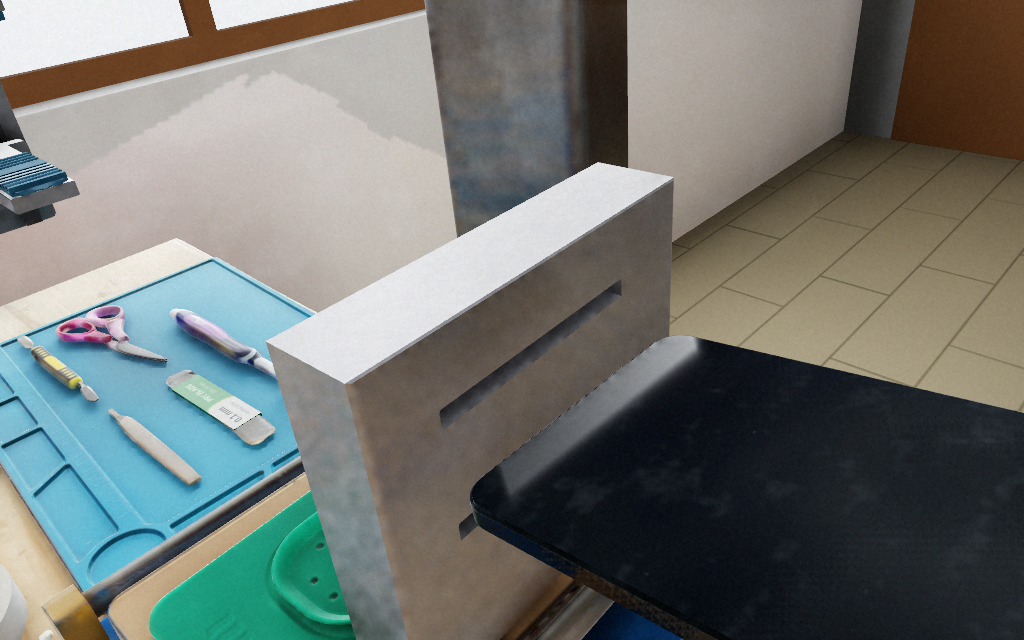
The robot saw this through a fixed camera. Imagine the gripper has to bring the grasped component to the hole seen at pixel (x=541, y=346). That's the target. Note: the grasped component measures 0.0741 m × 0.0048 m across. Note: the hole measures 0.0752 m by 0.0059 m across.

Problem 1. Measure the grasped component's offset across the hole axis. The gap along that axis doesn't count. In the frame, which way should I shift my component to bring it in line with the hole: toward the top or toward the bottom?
top

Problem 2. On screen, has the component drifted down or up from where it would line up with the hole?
Down

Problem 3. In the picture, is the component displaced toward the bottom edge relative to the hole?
Yes

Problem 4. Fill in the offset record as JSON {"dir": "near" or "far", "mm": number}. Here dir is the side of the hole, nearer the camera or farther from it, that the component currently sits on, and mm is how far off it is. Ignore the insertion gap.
{"dir": "near", "mm": 17.2}

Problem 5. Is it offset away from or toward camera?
Toward

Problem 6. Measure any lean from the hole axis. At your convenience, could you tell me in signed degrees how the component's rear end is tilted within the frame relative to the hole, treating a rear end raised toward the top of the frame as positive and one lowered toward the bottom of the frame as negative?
+4°

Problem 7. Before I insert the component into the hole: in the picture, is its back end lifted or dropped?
Lifted

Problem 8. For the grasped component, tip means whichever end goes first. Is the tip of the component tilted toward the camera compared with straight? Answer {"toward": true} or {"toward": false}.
{"toward": false}
